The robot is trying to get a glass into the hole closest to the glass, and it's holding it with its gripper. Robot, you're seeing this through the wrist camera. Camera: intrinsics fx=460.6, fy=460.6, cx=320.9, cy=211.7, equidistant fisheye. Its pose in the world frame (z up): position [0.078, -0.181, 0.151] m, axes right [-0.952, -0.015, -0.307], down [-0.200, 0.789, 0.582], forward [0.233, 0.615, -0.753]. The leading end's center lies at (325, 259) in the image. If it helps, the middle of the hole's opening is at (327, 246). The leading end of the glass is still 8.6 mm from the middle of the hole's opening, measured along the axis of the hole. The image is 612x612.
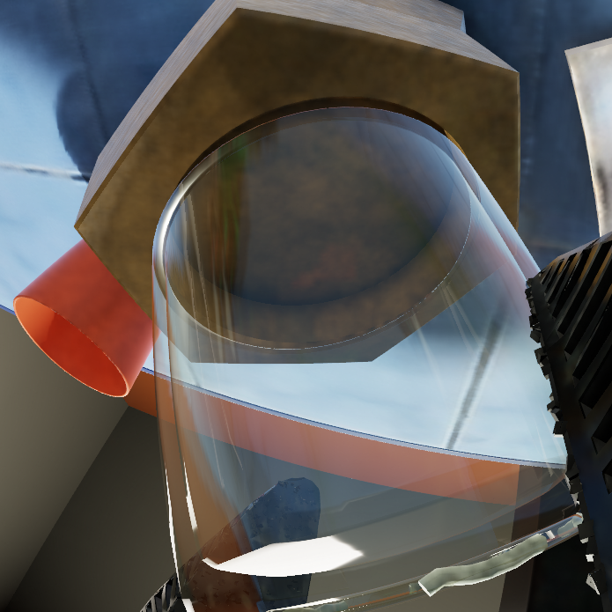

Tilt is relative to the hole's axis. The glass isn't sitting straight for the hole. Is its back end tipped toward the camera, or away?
Away

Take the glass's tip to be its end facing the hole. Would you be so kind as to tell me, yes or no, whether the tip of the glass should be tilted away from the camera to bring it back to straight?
Yes

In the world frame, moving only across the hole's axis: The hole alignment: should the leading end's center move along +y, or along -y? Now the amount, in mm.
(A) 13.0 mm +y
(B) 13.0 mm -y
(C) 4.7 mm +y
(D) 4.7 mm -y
C

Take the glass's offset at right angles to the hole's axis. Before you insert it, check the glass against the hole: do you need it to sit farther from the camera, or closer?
Farther

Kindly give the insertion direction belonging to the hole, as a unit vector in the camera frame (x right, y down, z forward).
[-0.19, -0.62, 0.76]

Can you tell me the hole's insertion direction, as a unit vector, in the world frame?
[0.48, -0.02, -0.88]

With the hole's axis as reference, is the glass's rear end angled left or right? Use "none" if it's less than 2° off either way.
none

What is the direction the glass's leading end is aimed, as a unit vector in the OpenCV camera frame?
[-0.21, -0.64, 0.74]

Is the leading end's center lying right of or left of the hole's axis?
Left

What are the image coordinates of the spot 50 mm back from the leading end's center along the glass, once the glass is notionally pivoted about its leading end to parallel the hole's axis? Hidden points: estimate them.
(388, 480)

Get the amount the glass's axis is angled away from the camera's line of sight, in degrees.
48°

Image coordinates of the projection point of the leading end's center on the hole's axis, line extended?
(335, 272)

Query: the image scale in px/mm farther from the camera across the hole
2.9

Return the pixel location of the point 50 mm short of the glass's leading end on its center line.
(395, 480)

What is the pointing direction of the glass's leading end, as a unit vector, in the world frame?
[0.50, -0.04, -0.86]

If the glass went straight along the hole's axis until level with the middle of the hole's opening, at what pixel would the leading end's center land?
(318, 233)
